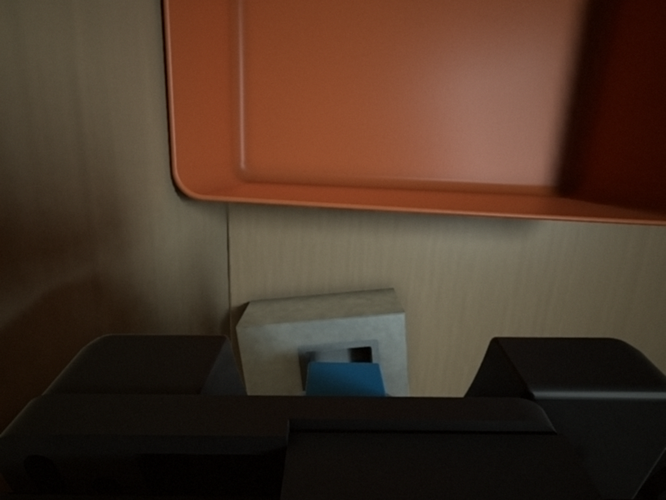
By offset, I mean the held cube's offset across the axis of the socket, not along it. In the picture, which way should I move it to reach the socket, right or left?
left
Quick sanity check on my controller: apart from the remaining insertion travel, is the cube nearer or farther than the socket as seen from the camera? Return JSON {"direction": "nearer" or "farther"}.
{"direction": "nearer"}
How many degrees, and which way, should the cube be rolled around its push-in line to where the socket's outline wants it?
6.6° counterclockwise.
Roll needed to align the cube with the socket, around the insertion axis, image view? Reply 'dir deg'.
ccw 6.6
